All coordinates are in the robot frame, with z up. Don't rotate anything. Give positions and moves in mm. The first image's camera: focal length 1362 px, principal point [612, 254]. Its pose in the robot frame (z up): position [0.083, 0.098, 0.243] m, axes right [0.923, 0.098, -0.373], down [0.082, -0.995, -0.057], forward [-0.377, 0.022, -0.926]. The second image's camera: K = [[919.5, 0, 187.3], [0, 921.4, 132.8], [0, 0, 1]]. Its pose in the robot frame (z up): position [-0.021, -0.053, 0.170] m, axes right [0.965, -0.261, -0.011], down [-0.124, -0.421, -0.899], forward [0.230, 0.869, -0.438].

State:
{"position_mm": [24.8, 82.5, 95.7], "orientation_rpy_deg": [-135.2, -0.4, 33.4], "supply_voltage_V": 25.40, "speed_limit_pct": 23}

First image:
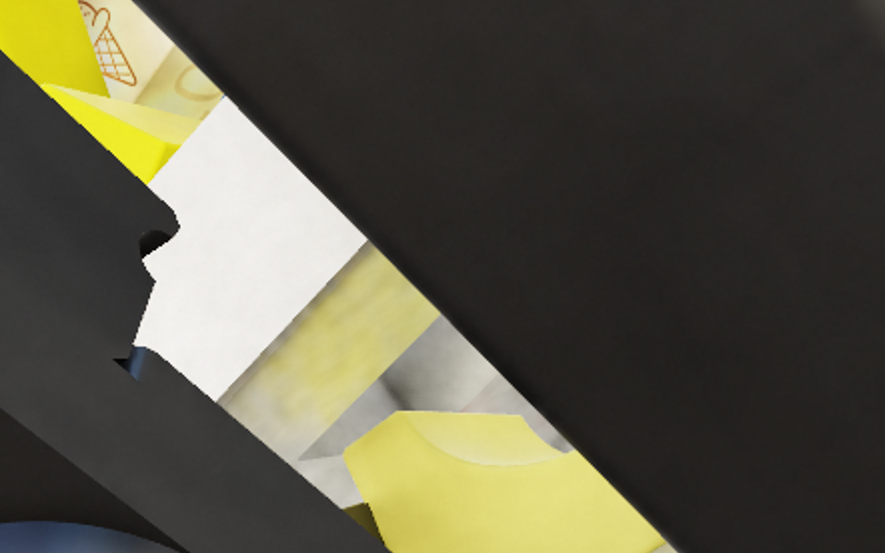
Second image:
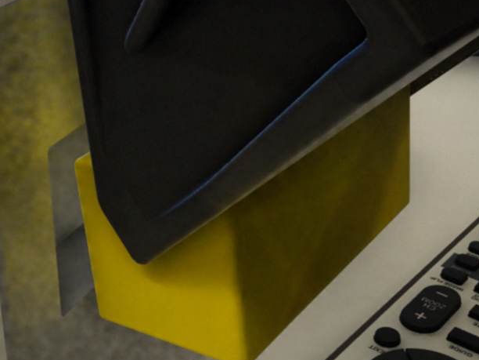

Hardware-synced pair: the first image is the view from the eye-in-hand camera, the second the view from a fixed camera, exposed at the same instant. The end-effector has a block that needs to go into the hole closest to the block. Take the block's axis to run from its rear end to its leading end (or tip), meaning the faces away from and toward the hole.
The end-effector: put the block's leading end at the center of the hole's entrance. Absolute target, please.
[17.5, 86.6, 97.0]
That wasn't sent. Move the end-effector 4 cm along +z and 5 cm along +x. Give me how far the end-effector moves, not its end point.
[50.0, 0.0, 40.0]
